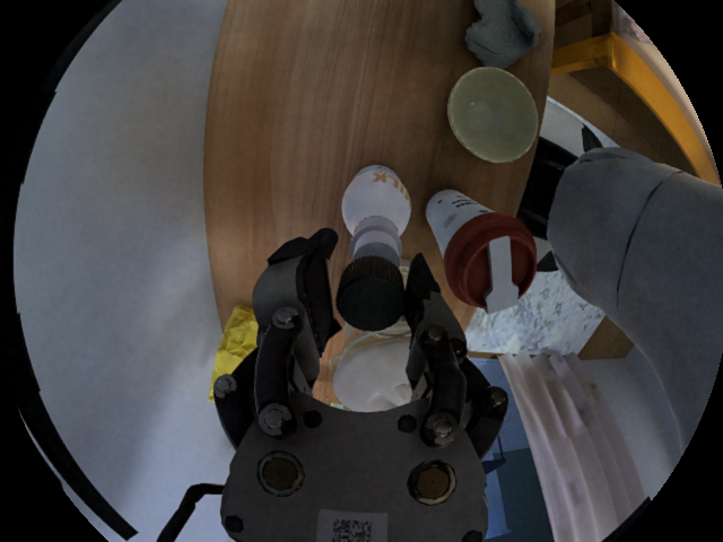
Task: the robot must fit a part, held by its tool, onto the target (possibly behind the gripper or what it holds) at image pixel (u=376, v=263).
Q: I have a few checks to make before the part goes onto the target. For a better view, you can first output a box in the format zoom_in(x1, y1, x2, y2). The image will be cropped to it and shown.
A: zoom_in(300, 180, 420, 300)
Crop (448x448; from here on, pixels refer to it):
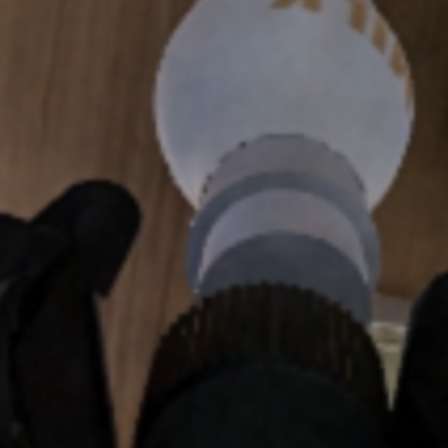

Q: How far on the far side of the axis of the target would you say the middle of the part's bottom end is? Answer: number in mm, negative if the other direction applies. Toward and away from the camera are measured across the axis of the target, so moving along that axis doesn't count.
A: 2.9

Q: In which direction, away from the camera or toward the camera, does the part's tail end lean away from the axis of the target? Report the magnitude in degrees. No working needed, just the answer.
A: 0 degrees
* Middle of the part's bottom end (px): (267, 386)
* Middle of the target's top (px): (282, 313)
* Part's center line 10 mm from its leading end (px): (265, 428)
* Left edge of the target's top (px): (193, 311)
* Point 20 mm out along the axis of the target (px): (282, 384)
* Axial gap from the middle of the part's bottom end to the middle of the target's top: 15.8 mm
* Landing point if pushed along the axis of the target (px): (269, 330)
